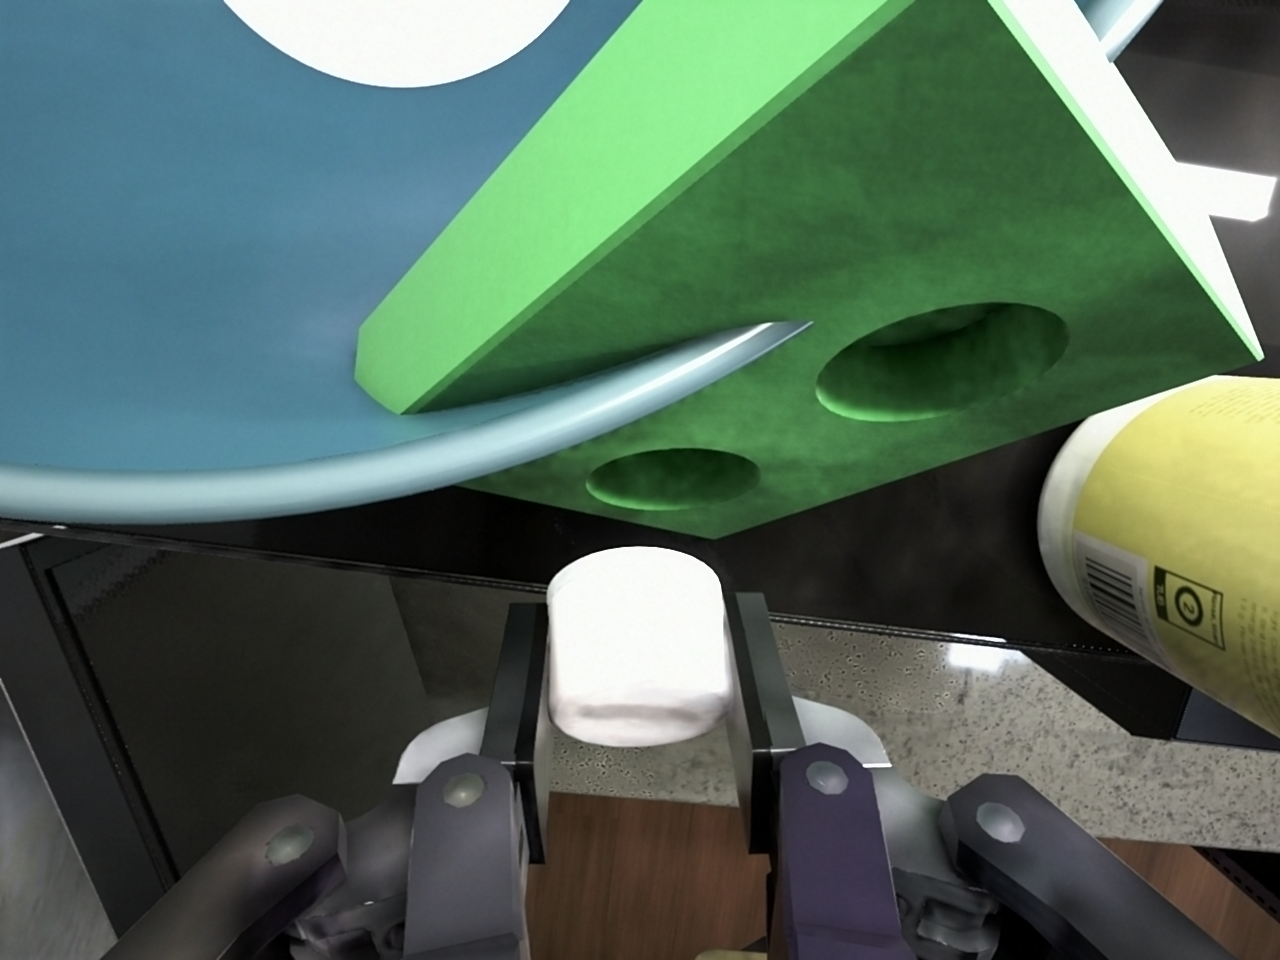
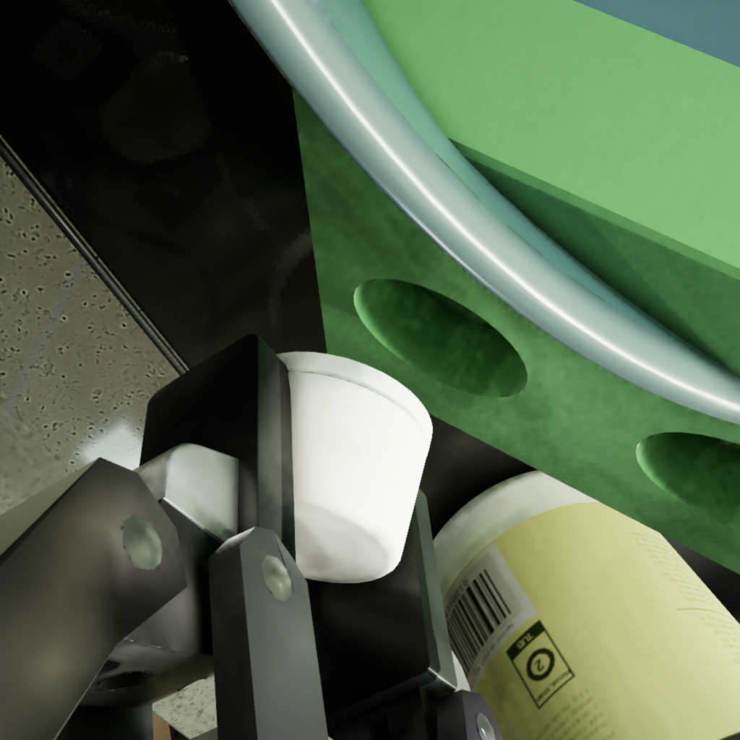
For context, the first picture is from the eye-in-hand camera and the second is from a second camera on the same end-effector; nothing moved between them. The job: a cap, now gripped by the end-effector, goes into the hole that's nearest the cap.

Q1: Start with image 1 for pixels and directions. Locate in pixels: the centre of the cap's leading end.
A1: [634, 594]
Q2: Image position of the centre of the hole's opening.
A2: [673, 482]
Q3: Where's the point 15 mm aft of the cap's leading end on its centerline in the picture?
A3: [638, 672]
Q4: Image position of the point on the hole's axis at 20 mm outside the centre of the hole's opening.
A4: [680, 588]
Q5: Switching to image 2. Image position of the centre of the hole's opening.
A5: [437, 341]
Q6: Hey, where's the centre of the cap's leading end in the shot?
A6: [336, 410]
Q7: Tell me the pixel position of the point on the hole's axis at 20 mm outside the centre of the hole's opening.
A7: [379, 441]
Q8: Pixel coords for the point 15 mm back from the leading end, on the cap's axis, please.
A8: [308, 494]
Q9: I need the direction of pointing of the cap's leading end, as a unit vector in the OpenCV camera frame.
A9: [0.26, -0.80, 0.54]
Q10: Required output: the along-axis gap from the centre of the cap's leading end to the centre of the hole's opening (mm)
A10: 20 mm
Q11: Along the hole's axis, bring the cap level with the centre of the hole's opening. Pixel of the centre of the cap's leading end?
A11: [398, 309]
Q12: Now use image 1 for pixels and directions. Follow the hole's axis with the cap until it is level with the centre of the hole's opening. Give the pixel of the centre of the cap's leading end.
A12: [629, 489]
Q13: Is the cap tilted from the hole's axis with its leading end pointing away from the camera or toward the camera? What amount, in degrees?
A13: away, 18°
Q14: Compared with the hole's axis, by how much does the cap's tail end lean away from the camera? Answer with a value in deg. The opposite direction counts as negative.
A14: -18
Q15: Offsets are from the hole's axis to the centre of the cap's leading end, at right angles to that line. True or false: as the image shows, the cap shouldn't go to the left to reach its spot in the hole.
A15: True
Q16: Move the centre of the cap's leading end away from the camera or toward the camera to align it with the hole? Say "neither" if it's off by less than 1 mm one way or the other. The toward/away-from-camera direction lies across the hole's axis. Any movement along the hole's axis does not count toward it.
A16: toward
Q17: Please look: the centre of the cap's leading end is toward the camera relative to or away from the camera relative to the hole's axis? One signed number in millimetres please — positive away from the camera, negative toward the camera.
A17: +3
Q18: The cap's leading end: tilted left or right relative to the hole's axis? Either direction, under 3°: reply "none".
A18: none
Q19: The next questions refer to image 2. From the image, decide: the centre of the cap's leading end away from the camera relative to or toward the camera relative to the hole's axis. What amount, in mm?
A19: toward, 3 mm
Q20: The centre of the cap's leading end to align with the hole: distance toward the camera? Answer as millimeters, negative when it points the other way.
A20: -3
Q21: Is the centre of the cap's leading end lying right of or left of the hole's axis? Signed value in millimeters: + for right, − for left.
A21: -8
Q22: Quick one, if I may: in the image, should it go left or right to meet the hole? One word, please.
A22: right
